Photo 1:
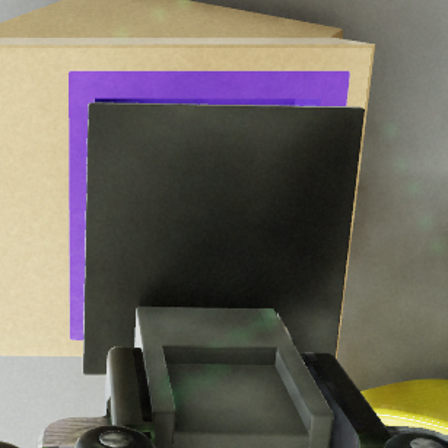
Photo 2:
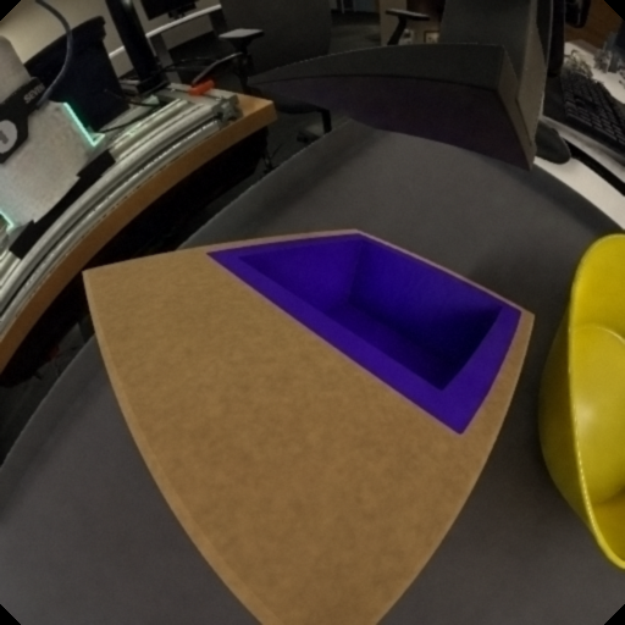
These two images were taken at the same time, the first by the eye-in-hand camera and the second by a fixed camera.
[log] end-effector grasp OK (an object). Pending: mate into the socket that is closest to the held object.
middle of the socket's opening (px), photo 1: [200, 215]
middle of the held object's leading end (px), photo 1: [213, 241]
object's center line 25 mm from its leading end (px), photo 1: [231, 279]
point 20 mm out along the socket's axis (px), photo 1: [209, 233]
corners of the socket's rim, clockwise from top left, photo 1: [93, 98], [321, 98], [298, 321], [92, 319]
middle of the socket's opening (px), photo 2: [387, 282]
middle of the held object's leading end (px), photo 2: [406, 117]
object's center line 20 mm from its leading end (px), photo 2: [421, 53]
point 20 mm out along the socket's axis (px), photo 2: [405, 216]
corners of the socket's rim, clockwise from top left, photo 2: [236, 257], [362, 239], [504, 307], [444, 392]
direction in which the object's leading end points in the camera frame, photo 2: [-0.20, 0.84, 0.50]
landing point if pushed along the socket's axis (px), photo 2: [368, 276]
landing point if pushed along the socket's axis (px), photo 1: [193, 196]
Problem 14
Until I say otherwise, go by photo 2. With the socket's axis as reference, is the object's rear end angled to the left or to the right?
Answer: right
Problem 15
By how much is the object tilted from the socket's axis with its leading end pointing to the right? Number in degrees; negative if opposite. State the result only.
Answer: -2
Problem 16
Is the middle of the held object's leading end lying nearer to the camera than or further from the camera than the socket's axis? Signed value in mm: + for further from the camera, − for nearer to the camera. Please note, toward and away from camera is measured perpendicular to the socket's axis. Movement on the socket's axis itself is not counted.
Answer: +0.3
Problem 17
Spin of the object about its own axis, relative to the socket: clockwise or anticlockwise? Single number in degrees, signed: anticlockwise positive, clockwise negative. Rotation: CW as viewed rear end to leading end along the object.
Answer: -1
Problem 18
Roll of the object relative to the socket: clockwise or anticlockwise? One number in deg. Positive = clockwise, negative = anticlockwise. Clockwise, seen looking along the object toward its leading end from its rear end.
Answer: +1
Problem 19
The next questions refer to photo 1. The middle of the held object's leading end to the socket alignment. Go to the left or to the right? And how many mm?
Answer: right, 2.4 mm
